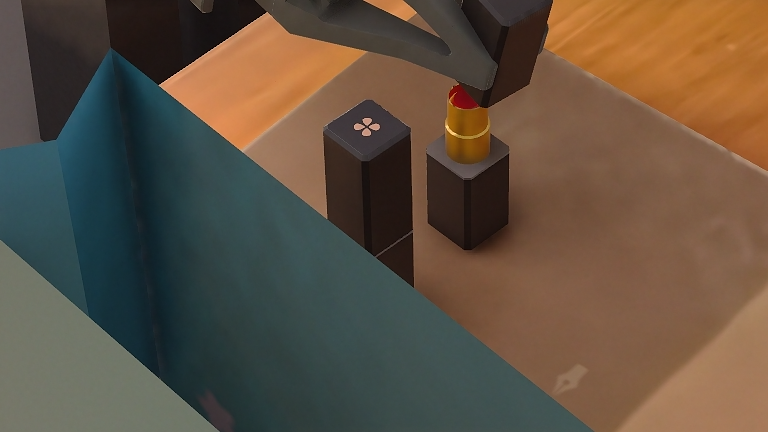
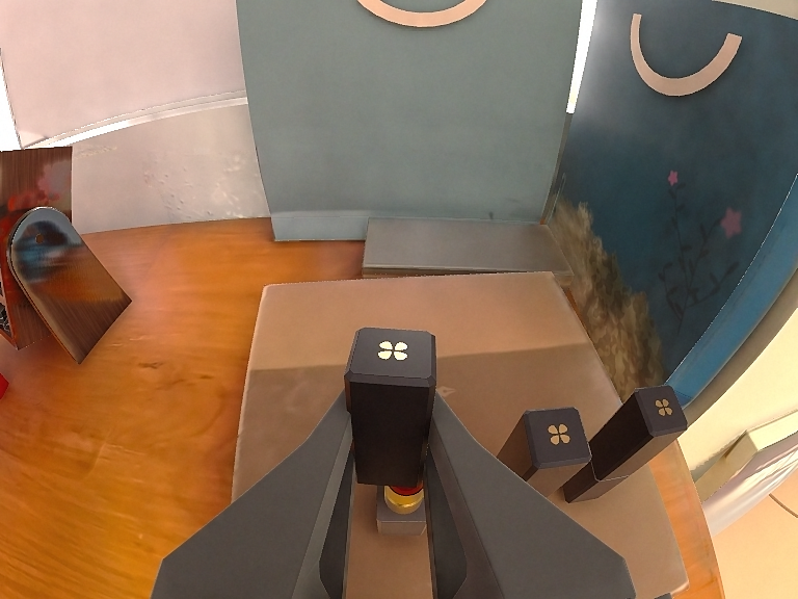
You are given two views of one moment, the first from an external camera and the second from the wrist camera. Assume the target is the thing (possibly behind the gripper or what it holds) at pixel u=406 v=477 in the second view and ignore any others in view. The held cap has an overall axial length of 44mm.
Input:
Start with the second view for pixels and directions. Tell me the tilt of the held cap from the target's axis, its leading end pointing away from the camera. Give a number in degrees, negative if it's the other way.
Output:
-14
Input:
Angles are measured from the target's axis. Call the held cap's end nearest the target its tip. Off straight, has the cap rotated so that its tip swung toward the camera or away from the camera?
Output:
Toward the camera
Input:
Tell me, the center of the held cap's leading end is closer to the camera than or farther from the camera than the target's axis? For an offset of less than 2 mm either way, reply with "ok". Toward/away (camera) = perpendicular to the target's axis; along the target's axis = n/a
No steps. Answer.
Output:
farther
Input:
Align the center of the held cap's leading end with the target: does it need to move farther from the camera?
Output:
no
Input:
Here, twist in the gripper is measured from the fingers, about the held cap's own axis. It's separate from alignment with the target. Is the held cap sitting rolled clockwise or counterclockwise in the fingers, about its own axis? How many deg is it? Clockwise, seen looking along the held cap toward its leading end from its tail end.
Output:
5° clockwise
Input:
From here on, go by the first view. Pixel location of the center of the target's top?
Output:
[467, 96]
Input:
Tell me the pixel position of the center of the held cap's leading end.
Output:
[488, 73]
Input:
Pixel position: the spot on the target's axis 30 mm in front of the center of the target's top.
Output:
[467, 26]
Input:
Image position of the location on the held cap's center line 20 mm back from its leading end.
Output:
[498, 36]
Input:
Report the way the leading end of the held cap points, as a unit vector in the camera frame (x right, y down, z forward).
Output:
[-0.13, 0.55, 0.82]
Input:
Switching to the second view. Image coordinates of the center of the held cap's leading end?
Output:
[389, 458]
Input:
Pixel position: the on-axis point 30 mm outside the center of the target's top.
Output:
[411, 441]
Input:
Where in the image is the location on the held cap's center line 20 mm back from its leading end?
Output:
[391, 417]
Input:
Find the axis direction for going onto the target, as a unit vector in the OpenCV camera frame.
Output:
[-0.03, 0.72, 0.69]
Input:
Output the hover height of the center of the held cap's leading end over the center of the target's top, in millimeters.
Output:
8.5
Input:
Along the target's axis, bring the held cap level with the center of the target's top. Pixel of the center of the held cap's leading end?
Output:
[389, 467]
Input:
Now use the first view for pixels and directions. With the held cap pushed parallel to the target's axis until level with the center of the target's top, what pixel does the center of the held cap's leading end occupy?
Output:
[487, 93]
